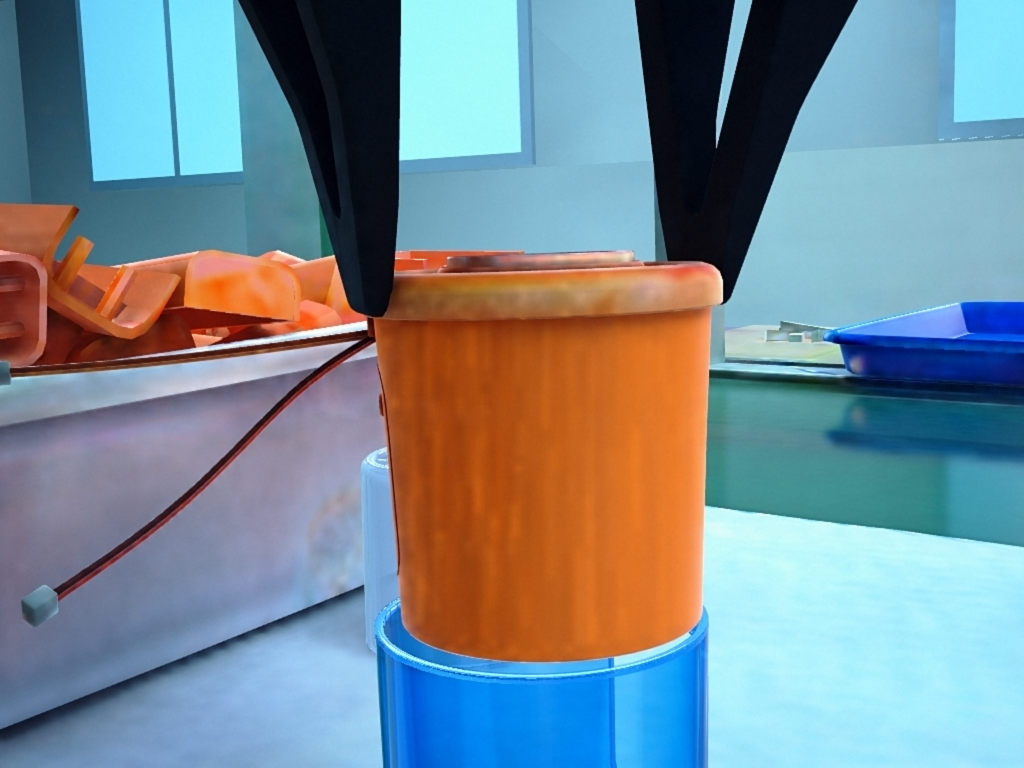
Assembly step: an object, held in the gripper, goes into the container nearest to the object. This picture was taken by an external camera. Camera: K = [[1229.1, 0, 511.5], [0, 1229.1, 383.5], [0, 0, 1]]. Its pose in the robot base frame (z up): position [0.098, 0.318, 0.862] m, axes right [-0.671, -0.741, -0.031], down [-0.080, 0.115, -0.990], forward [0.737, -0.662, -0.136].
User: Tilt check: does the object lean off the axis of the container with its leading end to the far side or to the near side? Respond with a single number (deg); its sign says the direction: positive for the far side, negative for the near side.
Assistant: -1
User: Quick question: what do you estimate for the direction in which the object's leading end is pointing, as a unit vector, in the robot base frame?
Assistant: [-0.02, 0.01, -1.00]
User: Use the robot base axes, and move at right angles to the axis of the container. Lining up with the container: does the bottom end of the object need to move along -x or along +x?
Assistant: +x
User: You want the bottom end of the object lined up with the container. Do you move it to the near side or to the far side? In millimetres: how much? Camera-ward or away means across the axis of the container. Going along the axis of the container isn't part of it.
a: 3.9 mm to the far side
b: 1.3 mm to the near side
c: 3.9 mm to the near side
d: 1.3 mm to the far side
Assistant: a
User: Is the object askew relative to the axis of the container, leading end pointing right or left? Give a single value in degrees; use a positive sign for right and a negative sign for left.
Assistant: 0
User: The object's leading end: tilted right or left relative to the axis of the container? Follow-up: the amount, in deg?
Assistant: 0°
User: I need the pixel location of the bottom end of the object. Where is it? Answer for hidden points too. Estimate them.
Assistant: [551, 613]
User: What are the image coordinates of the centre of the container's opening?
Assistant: [540, 615]
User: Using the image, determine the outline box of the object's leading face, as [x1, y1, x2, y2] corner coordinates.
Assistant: [401, 573, 702, 663]
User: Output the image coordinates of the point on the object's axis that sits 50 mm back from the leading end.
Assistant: [541, 311]
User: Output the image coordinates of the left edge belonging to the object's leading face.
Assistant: [402, 617]
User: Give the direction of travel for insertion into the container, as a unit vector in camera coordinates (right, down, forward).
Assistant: [0.03, 0.99, 0.14]
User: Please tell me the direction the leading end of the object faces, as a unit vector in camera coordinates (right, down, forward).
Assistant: [0.03, 0.99, 0.11]
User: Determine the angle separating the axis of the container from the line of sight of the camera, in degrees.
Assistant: 71°
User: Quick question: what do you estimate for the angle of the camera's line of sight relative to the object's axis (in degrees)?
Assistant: 73°
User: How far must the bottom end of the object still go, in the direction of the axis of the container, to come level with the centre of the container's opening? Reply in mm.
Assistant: 1.7 mm
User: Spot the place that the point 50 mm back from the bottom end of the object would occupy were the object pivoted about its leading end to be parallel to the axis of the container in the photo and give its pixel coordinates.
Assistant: [543, 311]
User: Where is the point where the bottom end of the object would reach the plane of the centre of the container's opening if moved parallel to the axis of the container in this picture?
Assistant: [551, 622]
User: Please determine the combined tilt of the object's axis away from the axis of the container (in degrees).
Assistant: 1°
